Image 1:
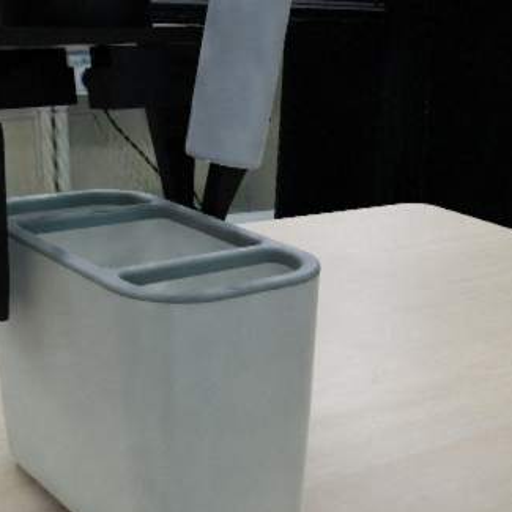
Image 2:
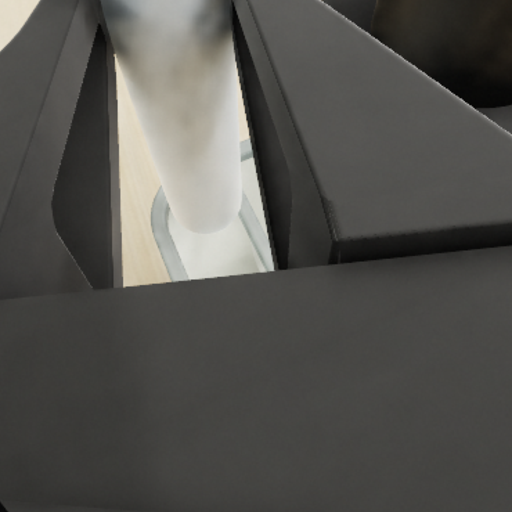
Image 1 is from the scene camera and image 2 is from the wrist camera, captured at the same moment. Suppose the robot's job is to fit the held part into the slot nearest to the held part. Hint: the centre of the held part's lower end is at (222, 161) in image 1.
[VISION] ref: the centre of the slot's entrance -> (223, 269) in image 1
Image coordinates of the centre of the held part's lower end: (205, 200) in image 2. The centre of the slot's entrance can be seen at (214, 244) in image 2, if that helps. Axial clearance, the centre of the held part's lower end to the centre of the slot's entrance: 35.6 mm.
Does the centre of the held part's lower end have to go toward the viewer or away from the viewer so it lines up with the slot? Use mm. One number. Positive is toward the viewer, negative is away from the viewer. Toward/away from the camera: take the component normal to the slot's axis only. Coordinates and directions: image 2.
0.5

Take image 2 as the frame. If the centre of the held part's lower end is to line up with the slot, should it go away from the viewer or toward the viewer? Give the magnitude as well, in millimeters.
Toward, 0.5 mm

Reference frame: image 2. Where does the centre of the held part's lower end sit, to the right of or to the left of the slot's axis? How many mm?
Right, 0.1 mm

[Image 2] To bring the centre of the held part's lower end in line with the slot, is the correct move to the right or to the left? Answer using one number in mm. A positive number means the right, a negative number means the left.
-0.1

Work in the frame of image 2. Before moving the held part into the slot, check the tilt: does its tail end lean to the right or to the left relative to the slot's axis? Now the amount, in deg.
Right, 0.2°

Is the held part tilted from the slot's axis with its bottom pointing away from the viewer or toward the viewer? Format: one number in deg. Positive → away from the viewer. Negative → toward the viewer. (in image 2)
10.6

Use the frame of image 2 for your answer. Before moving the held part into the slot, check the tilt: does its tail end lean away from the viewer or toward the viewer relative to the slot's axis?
Toward
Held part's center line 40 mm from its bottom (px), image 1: (245, 30)
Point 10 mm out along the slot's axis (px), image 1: (223, 239)
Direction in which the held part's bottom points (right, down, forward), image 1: [-0.21, 0.93, 0.30]
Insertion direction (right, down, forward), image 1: [-0.05, 0.92, 0.39]
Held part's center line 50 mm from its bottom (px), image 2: (195, 146)
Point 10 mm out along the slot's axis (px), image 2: (212, 233)
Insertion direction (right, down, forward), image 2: [0.13, 0.54, 0.83]
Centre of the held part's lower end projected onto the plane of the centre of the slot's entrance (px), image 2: (214, 243)
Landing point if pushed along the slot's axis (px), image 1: (221, 269)
